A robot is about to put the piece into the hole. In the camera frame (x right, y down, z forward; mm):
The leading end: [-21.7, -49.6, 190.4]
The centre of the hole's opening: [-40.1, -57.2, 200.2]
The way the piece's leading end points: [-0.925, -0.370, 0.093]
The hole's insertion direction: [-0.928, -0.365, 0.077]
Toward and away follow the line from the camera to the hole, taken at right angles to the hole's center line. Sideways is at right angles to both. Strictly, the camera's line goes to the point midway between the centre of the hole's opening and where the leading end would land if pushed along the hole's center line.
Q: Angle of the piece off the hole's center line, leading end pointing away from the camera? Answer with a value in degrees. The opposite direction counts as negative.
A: 1

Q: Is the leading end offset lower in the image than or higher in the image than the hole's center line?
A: Higher

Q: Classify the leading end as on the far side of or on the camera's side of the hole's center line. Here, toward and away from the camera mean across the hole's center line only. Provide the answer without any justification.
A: Camera's side
